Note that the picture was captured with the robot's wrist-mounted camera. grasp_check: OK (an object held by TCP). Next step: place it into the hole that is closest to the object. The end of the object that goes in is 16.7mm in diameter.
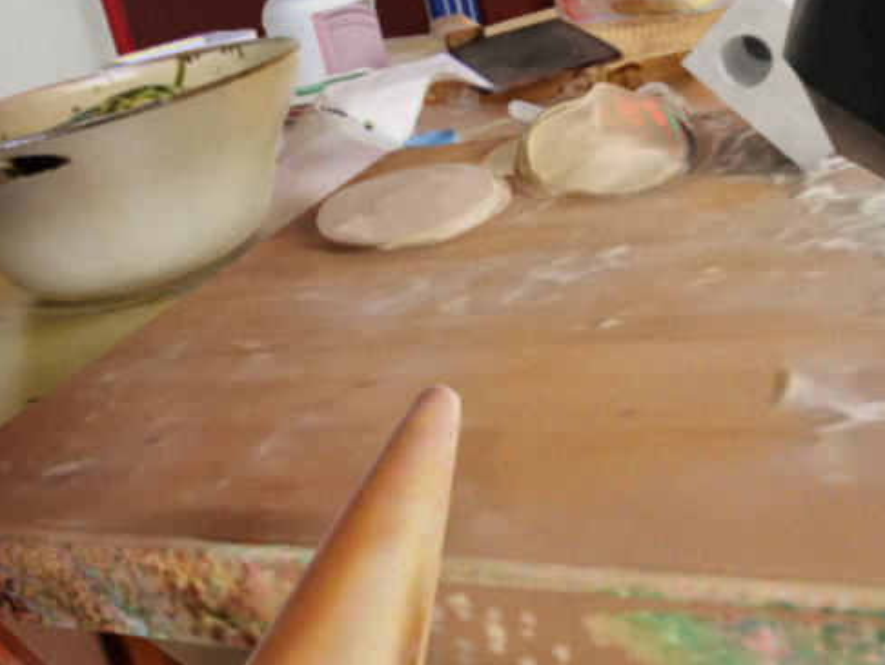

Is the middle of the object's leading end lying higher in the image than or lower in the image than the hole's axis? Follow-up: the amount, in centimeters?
0.03 cm lower

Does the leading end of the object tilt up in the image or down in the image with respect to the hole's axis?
Up

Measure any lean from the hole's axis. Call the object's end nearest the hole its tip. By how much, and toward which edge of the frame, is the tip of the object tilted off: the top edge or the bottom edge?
9° toward the top edge

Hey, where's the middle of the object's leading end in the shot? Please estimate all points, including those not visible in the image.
[442, 393]

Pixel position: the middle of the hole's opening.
[744, 61]

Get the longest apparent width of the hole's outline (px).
55

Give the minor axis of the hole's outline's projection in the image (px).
53

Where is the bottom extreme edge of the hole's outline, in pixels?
[741, 87]

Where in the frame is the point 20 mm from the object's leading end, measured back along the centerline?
[402, 501]

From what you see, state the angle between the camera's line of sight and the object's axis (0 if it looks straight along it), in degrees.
45

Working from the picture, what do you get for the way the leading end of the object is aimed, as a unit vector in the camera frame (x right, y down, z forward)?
[0.24, -0.52, 0.82]

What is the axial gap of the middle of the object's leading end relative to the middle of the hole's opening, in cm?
21.33

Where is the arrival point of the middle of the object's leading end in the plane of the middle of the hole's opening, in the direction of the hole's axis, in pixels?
[745, 62]
